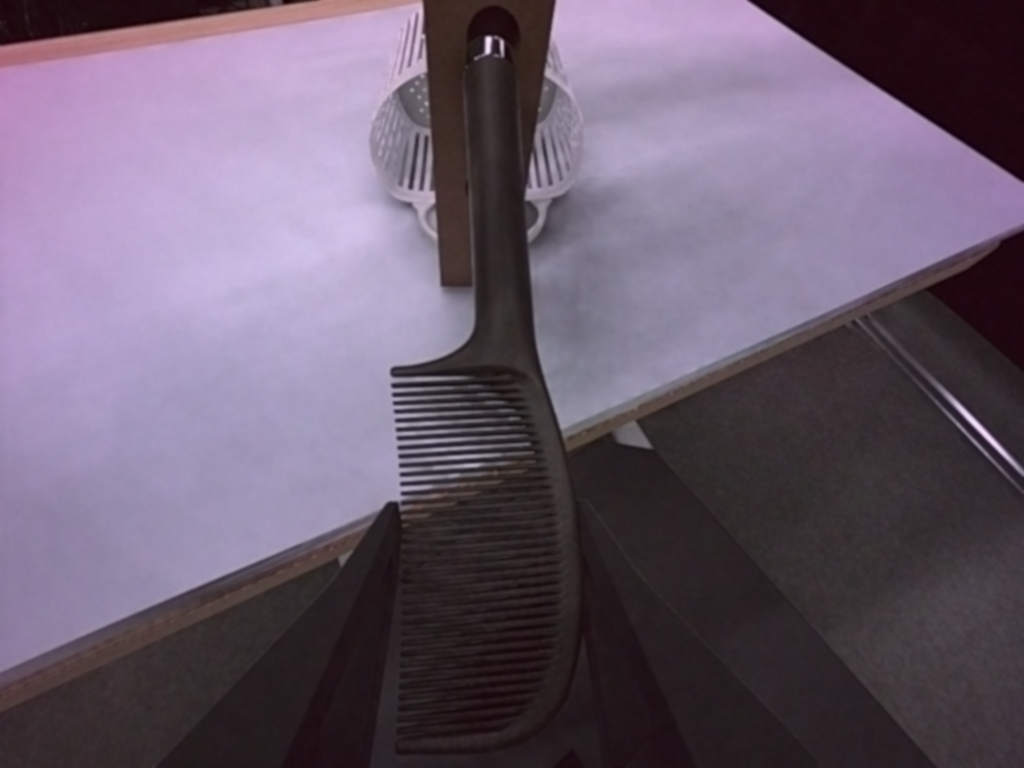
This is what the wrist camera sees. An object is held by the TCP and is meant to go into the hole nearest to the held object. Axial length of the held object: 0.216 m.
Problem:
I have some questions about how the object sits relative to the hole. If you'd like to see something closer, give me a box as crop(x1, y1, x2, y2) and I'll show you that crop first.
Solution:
crop(340, 0, 680, 340)
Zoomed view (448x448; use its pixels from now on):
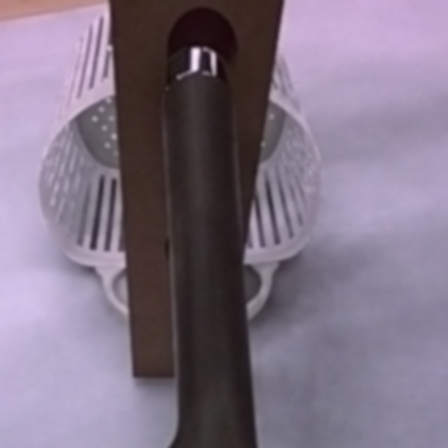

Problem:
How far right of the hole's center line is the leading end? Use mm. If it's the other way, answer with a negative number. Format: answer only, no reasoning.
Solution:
-2

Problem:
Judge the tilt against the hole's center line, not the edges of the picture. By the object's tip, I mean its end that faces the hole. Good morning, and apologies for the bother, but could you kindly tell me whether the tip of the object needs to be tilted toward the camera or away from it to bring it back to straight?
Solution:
Away

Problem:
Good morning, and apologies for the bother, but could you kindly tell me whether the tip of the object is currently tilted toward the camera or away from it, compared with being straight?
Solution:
Toward

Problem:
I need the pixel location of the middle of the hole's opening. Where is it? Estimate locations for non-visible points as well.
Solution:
(202,52)

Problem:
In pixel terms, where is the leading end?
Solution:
(196,77)

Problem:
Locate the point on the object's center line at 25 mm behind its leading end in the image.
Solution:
(201,157)

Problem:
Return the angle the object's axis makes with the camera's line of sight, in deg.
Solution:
41

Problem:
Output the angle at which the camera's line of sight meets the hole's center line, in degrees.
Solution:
24

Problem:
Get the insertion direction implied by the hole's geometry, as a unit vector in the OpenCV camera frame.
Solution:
[-0.07, -0.89, 0.46]

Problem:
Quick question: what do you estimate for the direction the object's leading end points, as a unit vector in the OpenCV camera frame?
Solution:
[-0.06, -0.98, 0.19]

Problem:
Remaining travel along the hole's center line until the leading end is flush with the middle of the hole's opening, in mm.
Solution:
14 mm

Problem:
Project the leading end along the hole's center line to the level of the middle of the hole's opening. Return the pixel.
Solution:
(193,51)
